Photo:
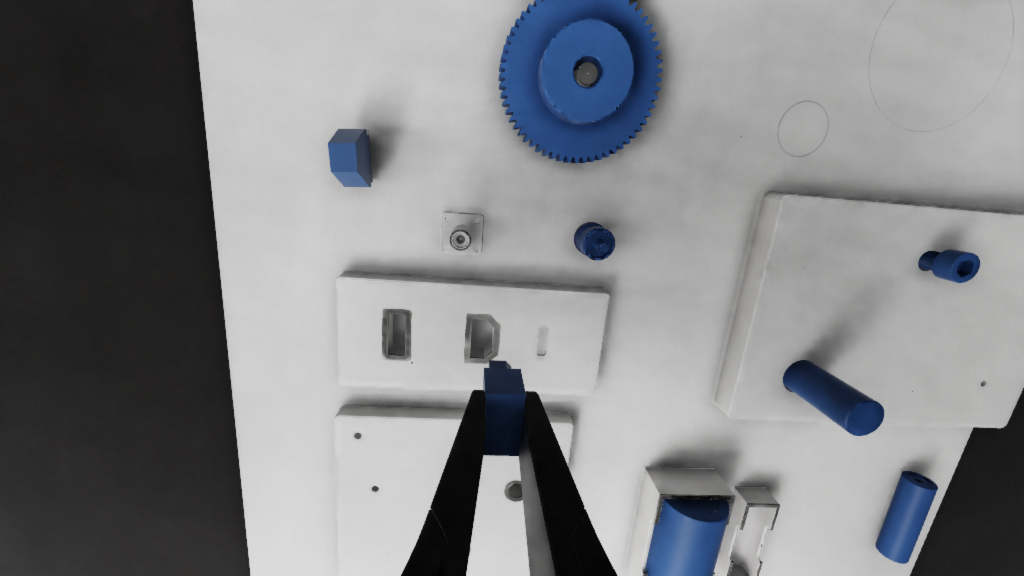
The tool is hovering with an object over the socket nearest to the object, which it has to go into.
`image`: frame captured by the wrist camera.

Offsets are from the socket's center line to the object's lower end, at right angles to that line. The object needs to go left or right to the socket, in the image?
Left

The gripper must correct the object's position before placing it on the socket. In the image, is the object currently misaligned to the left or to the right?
To the right
